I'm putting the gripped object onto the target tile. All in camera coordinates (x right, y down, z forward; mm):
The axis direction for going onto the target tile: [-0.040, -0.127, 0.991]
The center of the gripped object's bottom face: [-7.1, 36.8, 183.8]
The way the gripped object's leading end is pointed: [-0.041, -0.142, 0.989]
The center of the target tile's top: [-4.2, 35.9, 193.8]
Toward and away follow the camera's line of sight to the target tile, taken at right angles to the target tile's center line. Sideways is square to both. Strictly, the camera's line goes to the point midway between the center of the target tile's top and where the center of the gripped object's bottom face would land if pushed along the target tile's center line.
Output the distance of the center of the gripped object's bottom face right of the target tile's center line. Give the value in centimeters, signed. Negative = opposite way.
-0.33
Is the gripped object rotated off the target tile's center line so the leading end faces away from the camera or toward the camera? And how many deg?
Toward, 1 degree
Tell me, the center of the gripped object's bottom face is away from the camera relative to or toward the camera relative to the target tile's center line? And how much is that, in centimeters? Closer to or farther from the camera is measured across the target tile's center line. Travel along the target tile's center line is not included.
Toward, 0.05 cm
